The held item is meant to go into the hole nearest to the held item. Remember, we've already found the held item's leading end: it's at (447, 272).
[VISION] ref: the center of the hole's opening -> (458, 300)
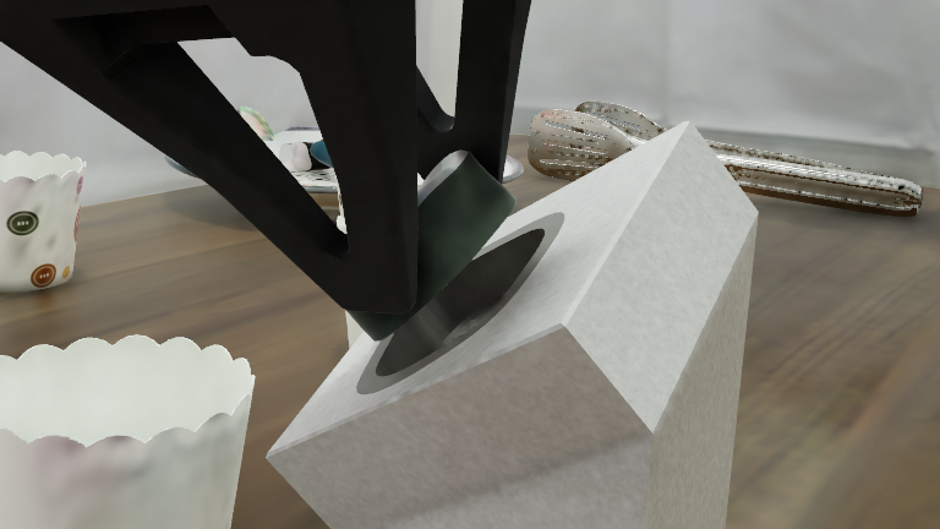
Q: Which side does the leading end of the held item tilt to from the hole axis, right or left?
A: right

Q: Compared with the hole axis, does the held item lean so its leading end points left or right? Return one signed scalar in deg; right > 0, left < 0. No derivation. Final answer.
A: 4.9

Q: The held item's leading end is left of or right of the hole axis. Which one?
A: right

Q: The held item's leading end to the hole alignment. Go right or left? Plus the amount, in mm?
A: left, 1.8 mm

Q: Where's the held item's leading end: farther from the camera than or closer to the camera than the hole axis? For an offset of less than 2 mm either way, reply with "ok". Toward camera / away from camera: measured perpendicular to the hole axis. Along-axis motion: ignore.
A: ok

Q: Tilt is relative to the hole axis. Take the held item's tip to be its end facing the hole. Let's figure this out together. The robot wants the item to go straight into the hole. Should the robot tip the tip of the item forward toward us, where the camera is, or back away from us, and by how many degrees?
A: Back away from us, 7.3 degrees.

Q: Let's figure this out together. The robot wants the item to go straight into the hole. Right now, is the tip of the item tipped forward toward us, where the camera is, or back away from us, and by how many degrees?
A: Forward toward us, 7.3 degrees.

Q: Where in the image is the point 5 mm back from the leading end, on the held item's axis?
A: (428, 253)

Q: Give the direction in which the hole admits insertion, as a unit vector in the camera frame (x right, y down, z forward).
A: [0.62, 0.75, 0.23]

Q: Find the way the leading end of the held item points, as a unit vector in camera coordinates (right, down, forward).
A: [0.70, 0.71, 0.11]

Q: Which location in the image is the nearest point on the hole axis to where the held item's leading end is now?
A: (439, 277)

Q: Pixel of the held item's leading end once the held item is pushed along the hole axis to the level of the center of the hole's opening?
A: (466, 294)
